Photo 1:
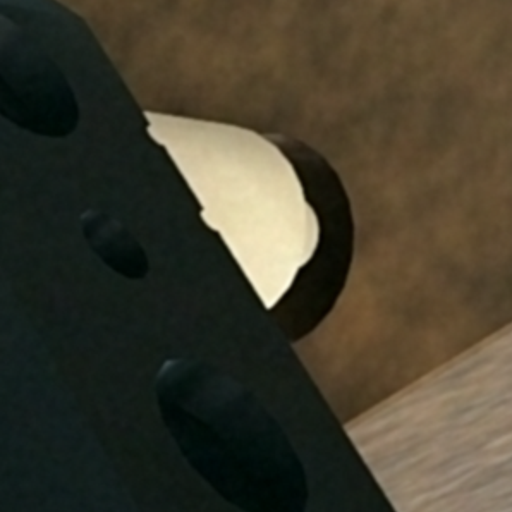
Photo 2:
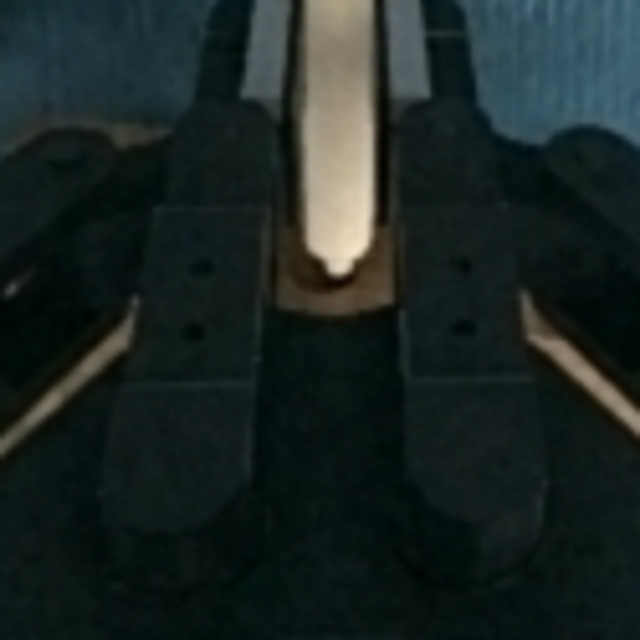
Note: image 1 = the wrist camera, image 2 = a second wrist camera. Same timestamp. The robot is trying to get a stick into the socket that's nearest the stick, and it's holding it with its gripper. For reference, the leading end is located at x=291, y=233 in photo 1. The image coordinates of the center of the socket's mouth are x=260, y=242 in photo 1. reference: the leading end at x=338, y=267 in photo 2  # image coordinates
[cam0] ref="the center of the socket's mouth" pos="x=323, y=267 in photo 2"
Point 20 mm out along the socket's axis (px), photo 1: x=43, y=201
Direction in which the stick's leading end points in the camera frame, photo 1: [0.62, 0.11, 0.78]
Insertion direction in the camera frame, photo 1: [0.62, 0.16, 0.77]
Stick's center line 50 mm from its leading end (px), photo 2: x=339, y=26
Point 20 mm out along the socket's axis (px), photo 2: x=326, y=175
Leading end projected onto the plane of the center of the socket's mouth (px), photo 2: x=338, y=274
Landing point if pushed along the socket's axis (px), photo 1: x=304, y=235
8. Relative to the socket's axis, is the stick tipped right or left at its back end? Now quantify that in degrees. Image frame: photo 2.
Left, 2 deg
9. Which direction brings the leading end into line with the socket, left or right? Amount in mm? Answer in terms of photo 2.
Left, 2.6 mm
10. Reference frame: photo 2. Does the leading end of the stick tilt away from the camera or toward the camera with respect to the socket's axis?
Away
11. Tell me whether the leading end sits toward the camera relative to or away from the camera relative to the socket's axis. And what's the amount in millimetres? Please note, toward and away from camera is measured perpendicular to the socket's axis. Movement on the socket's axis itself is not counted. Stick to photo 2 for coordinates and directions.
Toward, 1.5 mm
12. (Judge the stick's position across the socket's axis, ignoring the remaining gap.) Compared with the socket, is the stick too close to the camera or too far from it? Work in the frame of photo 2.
Too close
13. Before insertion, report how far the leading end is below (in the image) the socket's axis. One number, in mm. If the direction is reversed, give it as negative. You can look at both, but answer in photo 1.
-0.8
